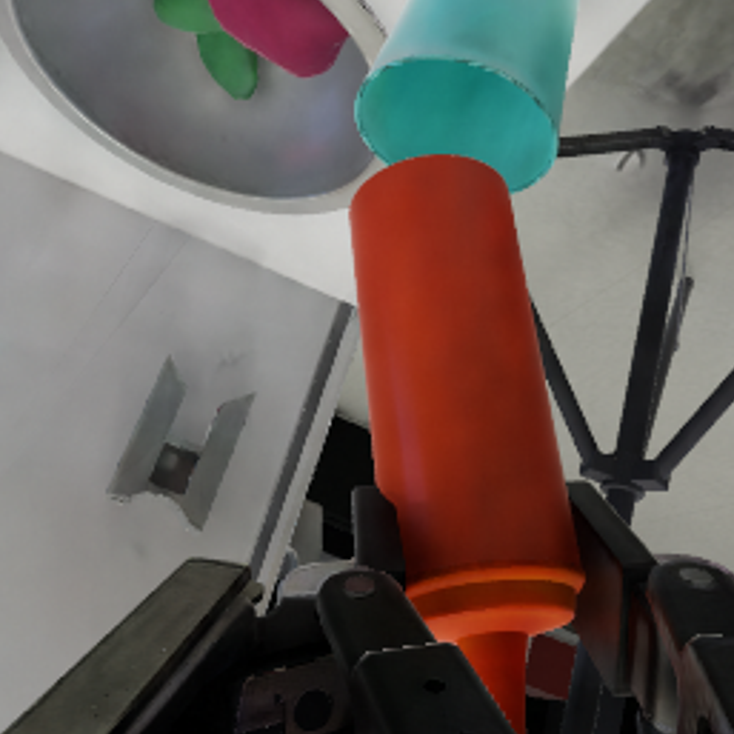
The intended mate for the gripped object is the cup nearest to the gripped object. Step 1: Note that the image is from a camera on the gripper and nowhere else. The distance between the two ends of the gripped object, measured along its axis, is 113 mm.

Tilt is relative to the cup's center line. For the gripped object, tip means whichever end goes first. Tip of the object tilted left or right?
Left
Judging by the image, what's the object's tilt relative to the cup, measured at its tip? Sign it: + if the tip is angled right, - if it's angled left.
-21°
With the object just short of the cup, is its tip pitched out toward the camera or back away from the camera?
Back away from the camera
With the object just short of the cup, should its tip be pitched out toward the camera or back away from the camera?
Out toward the camera
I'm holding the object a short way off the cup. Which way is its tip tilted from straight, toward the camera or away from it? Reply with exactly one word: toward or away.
away
